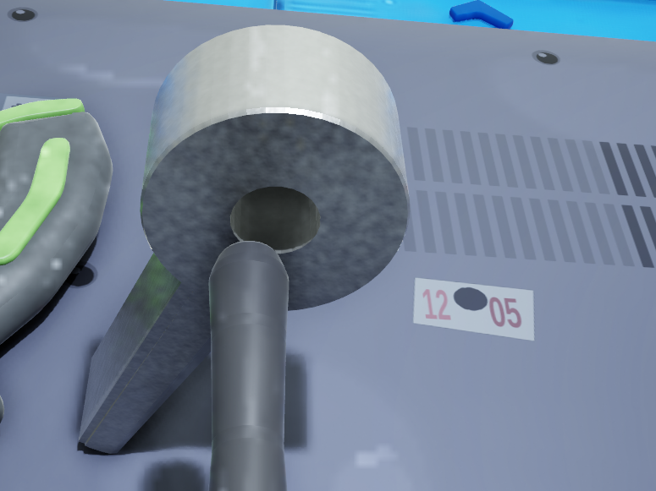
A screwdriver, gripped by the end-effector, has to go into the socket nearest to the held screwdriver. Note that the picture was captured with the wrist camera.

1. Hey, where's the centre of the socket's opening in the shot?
x=275, y=221
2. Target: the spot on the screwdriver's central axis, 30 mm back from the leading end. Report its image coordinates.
x=247, y=479
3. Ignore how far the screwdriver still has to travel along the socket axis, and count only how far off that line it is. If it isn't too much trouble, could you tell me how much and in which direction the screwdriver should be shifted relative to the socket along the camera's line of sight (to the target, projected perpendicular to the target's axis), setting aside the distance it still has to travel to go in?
2.9 mm toward the camera
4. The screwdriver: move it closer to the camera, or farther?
Closer
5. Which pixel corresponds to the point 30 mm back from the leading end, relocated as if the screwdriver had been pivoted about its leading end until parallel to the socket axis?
x=244, y=463
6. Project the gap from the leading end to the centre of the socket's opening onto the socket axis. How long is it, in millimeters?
2.5 mm
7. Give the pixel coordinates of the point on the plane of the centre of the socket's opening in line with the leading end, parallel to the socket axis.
x=249, y=238
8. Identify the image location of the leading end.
x=249, y=253
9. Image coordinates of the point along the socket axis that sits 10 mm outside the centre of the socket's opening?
x=275, y=281
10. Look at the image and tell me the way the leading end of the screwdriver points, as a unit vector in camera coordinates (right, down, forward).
[-0.02, -0.79, 0.61]
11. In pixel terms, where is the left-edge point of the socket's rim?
x=229, y=220
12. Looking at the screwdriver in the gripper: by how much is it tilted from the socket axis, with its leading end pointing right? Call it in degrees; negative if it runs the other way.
-1
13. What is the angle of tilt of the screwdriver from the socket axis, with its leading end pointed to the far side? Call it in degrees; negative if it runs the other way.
-6
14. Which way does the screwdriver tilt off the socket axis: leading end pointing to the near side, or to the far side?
near side
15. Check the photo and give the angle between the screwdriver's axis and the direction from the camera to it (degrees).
49°
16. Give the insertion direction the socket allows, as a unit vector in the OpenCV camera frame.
[-0.01, -0.72, 0.69]
